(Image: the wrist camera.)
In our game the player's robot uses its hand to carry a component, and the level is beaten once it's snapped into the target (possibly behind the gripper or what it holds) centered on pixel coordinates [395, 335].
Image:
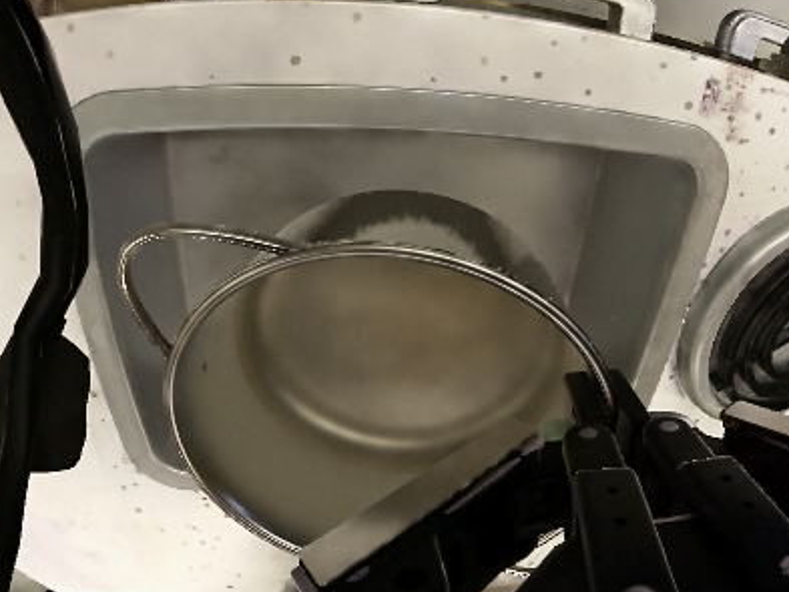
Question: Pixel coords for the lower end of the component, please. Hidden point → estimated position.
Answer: (402, 334)
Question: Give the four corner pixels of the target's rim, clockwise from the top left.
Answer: (75, 136), (708, 163), (606, 455), (159, 473)
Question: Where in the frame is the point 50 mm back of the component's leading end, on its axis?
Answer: (387, 430)
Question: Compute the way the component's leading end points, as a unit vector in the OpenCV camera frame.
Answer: [-0.05, -0.55, 0.83]
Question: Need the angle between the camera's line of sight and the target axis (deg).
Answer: 36 deg
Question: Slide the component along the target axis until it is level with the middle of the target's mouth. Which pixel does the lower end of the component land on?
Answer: (400, 320)
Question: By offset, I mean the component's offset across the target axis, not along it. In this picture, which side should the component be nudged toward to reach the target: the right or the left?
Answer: It should be nudged toward the left.
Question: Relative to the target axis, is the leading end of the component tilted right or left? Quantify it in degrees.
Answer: Right, 10 deg
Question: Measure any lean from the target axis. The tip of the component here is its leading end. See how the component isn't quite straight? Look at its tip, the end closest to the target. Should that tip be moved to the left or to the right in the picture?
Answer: Left
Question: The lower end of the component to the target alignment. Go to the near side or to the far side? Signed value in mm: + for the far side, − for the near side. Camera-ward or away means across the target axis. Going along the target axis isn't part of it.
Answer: 7
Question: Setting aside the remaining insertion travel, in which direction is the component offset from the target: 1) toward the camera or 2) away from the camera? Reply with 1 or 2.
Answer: 1
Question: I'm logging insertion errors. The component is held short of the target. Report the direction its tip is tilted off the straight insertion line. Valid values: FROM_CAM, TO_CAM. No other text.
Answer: FROM_CAM
